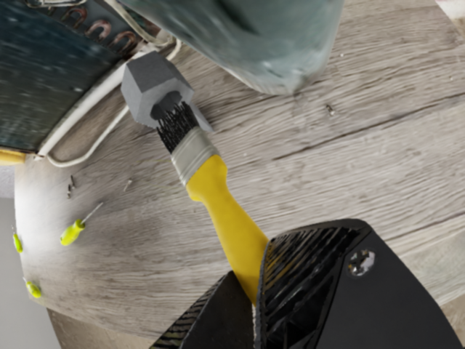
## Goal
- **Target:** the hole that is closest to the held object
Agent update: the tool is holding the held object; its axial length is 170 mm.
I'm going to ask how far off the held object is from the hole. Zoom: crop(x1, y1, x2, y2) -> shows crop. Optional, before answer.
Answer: crop(80, 70, 280, 270)
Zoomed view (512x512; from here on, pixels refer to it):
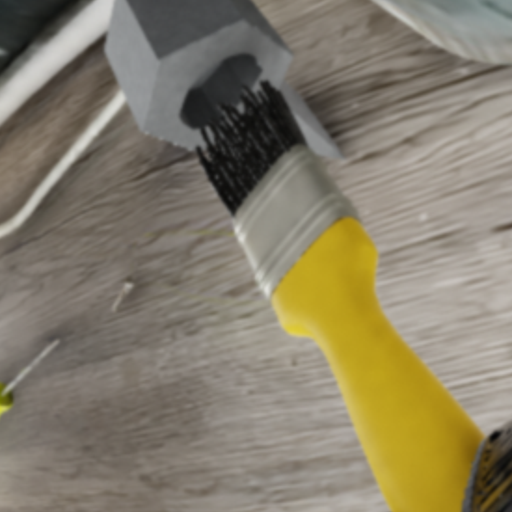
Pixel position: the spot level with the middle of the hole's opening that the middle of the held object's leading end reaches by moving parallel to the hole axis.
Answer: (212, 83)
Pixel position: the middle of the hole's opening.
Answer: (218, 92)
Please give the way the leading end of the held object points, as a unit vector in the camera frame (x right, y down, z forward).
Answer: [-0.46, -0.67, 0.59]
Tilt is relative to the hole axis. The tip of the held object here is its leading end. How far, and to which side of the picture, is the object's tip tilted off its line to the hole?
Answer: 2.1° to the right
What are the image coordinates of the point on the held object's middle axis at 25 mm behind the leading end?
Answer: (265, 175)
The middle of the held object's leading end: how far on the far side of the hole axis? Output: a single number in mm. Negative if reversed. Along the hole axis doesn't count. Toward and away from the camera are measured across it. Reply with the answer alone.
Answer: -4.7
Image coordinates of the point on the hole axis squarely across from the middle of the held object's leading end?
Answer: (243, 132)
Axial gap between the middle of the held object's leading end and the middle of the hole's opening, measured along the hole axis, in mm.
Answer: 17.8 mm
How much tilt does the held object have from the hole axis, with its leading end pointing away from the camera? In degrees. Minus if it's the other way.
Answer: 18.1
